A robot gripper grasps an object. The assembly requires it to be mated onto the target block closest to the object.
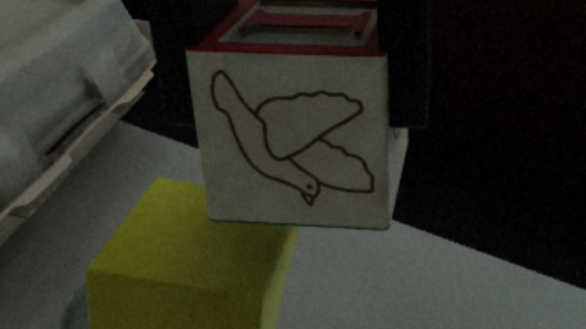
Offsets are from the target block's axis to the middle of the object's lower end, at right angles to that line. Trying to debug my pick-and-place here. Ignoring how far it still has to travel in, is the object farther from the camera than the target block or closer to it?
Farther
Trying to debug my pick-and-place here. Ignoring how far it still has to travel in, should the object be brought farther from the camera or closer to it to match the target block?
Closer
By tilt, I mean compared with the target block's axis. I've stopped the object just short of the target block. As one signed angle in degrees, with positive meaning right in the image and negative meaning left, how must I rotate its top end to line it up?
8°
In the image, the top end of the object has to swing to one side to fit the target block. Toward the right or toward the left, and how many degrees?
Toward the right, 8°
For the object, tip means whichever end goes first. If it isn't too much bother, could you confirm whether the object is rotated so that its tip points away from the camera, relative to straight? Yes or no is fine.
No
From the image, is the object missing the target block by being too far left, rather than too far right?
No
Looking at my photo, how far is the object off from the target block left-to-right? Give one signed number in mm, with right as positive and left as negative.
+19.3 mm
